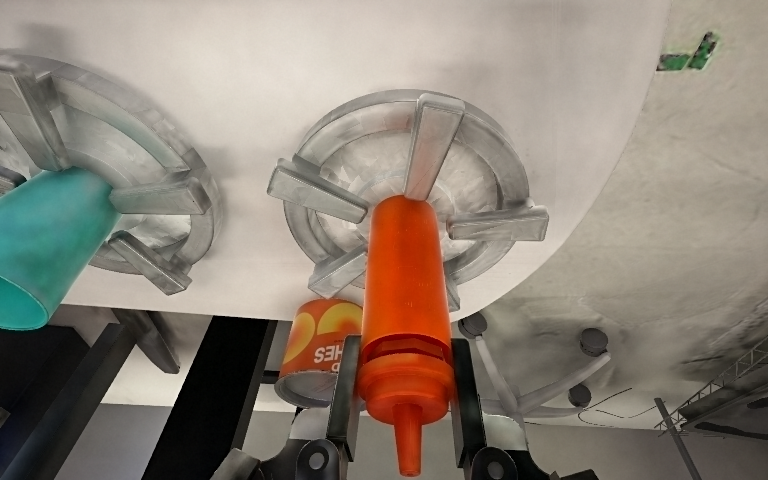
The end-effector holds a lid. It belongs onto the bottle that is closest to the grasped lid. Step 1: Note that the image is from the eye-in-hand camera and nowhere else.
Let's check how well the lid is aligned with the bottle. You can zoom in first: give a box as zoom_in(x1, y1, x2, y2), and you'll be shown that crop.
zoom_in(290, 260, 510, 480)
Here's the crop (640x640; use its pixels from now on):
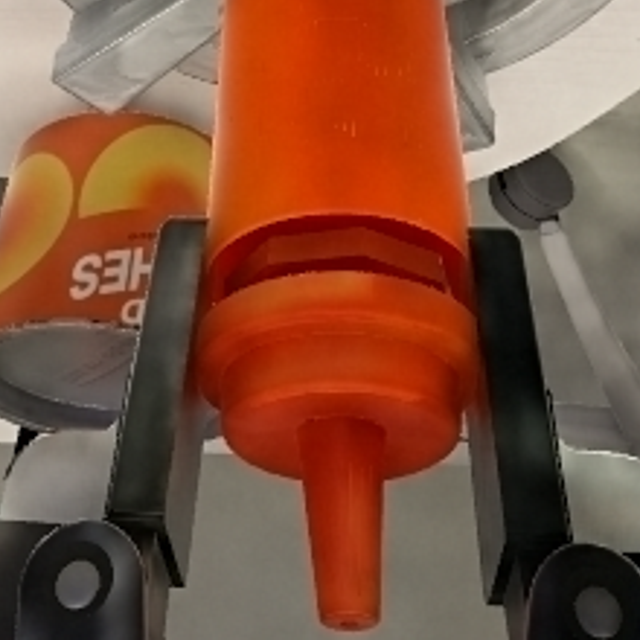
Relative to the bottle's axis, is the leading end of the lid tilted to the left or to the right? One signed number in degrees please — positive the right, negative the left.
0
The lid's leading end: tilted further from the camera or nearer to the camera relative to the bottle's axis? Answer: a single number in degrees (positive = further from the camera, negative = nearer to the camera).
-1
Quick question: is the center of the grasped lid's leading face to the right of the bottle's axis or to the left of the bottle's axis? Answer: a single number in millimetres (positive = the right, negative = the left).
-0.1
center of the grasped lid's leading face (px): (338, 340)
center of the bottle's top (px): (339, 315)
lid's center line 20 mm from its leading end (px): (339, 515)
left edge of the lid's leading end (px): (197, 337)
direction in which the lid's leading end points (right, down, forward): [0.04, -0.69, 0.72]
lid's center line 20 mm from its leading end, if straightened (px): (339, 515)
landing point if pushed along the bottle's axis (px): (338, 316)
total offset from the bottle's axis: 0.3 mm
